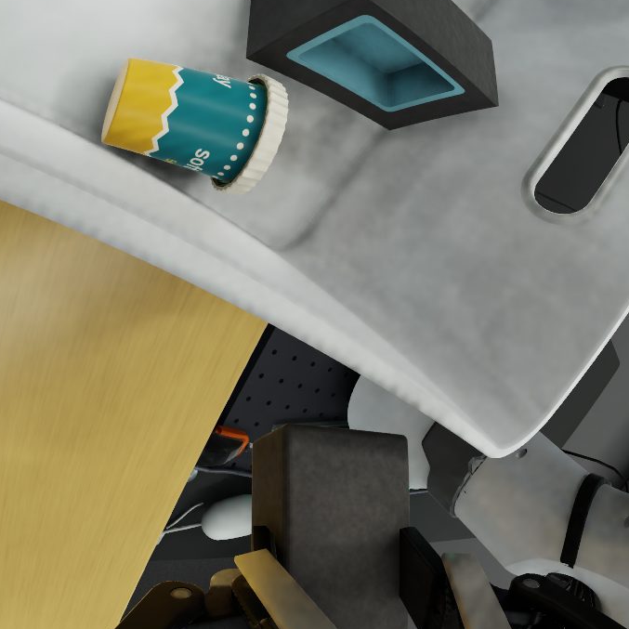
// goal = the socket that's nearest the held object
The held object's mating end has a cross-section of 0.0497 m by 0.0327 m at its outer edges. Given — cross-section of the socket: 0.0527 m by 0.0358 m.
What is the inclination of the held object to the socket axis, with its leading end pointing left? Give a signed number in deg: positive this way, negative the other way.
7.6

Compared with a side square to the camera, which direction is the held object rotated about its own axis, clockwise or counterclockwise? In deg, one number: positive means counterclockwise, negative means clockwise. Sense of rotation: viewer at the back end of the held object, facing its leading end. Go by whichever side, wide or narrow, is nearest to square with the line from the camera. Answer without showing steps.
-29.3

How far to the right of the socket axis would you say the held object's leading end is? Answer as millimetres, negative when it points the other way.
-11.9

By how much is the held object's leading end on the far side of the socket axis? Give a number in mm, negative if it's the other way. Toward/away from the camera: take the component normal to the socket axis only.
6.1

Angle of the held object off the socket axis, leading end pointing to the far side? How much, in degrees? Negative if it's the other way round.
20.5

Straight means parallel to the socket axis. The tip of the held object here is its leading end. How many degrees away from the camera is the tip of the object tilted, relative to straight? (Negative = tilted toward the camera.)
20.5°

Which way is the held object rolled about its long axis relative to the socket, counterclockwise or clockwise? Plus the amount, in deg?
17.4° counterclockwise
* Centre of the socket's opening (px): [380, 70]
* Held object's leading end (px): [329, 436]
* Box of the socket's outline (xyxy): [295, 20, 458, 108]
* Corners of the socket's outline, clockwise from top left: [295, 56], [369, 20], [458, 89], [387, 108]
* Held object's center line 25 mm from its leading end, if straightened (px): [322, 502]
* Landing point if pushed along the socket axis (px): [348, 76]
